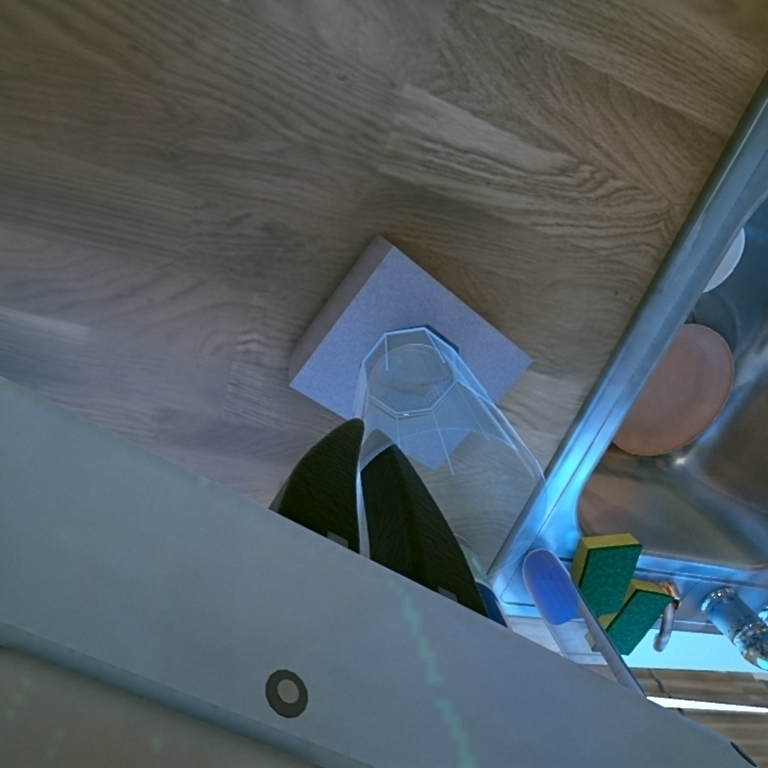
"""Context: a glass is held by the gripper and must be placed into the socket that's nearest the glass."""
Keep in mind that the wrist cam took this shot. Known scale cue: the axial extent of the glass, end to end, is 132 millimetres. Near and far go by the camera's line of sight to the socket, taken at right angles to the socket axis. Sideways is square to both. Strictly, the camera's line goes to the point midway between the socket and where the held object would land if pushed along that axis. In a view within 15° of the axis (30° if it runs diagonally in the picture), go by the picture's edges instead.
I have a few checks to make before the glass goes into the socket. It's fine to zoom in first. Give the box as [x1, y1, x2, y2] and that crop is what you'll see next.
[260, 290, 560, 590]
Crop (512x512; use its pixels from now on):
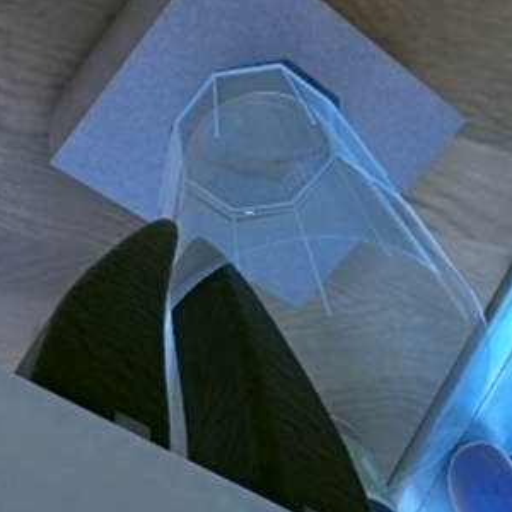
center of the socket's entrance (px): x=259, y=144
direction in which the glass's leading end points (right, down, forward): [-0.05, -0.43, 0.90]
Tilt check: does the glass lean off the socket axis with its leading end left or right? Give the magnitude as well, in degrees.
right, 7 deg
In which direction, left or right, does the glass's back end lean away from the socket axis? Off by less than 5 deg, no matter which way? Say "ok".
left
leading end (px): x=255, y=139
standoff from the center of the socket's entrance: 4.1 mm
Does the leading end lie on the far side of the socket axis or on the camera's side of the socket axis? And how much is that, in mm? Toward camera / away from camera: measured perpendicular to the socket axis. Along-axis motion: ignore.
camera's side, 4.6 mm
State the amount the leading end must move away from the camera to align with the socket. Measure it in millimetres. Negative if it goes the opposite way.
4.6
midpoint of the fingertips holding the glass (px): x=172, y=254
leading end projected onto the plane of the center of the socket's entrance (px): x=252, y=135
